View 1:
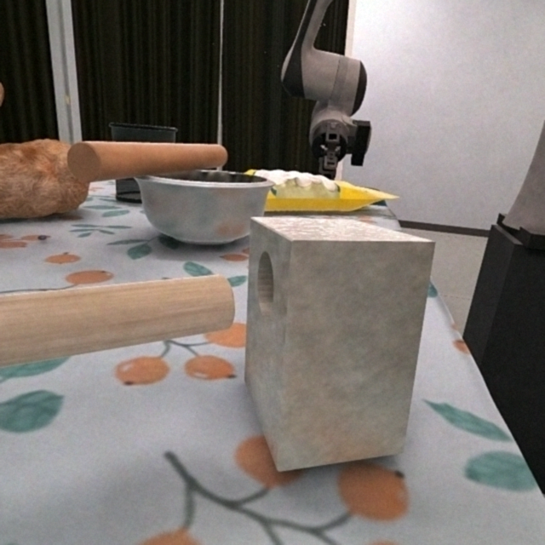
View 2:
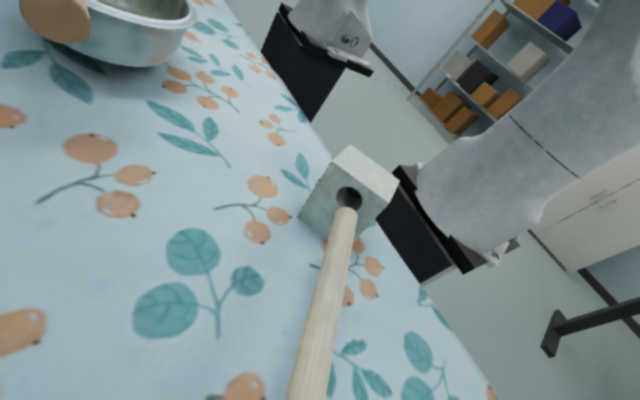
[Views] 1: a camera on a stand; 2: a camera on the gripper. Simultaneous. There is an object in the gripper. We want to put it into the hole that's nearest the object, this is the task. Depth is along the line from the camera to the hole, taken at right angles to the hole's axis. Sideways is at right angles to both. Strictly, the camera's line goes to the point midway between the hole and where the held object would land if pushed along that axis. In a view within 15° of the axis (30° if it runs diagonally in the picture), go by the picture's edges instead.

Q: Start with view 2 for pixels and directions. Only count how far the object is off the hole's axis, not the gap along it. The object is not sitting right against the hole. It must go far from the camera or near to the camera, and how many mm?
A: Near to the camera, by 3.6 mm.
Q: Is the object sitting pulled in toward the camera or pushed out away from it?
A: Pushed out away from the camera, 3.6 mm.
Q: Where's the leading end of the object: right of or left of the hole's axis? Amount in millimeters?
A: 5.7 mm right
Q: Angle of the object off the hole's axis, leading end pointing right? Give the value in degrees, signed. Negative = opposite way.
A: -14
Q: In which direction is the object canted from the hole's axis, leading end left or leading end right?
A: Left
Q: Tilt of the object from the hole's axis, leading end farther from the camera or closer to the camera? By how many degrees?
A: 1 degree closer
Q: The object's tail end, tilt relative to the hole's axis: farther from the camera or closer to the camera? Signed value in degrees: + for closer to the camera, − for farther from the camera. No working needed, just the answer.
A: -1
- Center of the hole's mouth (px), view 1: [265, 284]
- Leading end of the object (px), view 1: [225, 301]
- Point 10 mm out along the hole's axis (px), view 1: [234, 285]
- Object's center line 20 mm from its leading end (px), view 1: [159, 310]
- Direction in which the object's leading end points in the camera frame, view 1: [0.87, -0.09, 0.48]
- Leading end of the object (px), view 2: [346, 214]
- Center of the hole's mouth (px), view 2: [348, 199]
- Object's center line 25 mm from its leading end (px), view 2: [341, 237]
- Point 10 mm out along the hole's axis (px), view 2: [344, 205]
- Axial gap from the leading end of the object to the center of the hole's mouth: 13.8 mm
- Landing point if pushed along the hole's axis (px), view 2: [352, 206]
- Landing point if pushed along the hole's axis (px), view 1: [268, 300]
